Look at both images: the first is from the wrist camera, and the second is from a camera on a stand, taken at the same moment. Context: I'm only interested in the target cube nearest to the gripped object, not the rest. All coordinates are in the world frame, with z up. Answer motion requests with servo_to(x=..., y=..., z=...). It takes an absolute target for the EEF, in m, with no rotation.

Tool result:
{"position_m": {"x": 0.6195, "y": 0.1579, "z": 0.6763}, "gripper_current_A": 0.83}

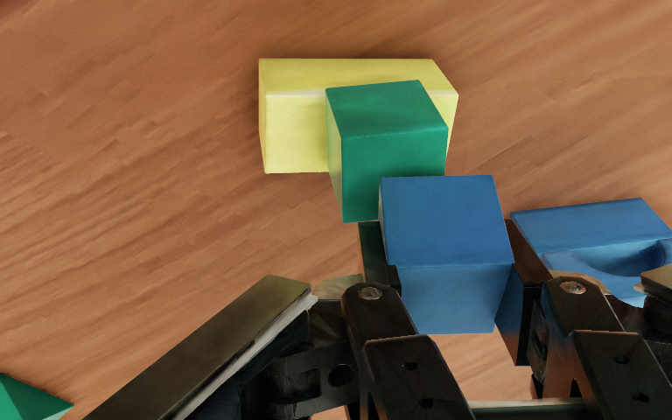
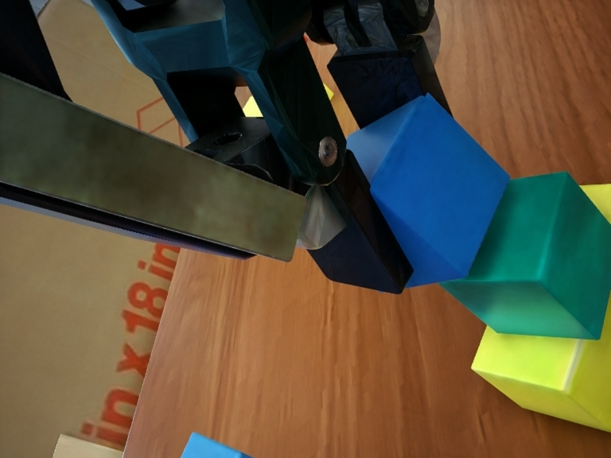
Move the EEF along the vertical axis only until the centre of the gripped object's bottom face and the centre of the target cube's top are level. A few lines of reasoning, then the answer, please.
Now at {"x": 0.6195, "y": 0.1579, "z": 0.6763}
Move by {"x": 0.0000, "y": 0.0000, "z": -0.0092}
x: 0.6195 + 0.0000 = 0.6195
y: 0.1579 + 0.0000 = 0.1579
z: 0.6763 - 0.0092 = 0.6671
Final answer: servo_to(x=0.6195, y=0.1579, z=0.6671)
